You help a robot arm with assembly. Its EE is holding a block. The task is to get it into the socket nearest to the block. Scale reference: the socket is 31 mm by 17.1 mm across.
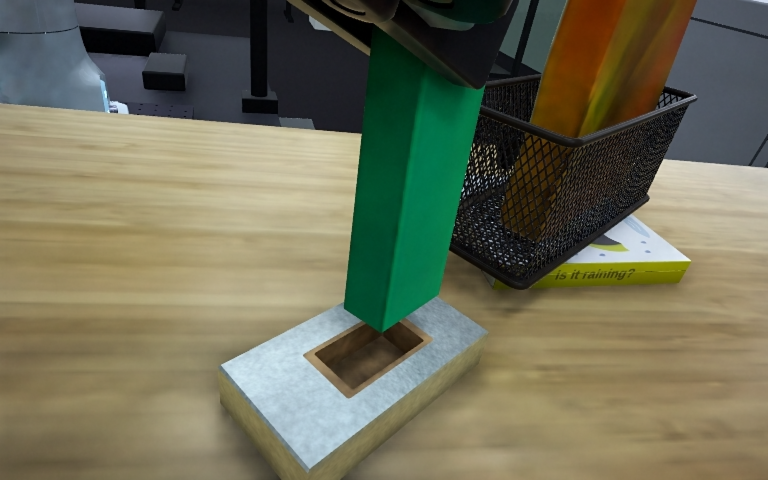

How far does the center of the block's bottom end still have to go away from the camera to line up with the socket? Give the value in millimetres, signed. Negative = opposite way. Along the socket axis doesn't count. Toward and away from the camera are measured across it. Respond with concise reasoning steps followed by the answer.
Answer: Bottom at (393, 301), socket at (371, 346)
Gap along the axis ≈ 13.1 mm
Pushed straight in, it lands at (387, 333)
Its miss has a component of 16.5 px away from the camera
Scale that way ≈ 2.27 px/mm
Offset = 16.5 / 2.27 = 7.3 mm
Answer: -7.3
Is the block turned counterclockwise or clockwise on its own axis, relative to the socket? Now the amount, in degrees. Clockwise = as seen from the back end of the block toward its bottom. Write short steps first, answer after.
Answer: Across its bottom, its midline runs from (374, 290) to (412, 313)
Matched to the socket, that would run from (376, 290) to (411, 314)
So it's rolled about 4° counterclockwise
Answer: Counterclockwise, 4°
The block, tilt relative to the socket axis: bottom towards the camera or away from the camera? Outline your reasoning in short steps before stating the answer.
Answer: If it were straight, the block would be seen about 51° from end-on
It's seen about 54° from end-on
Its back end leans 54 - 51 = 3° away from the camera, so its bottom points towards the camera
Answer: Towards
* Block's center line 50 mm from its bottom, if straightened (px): (422, 146)
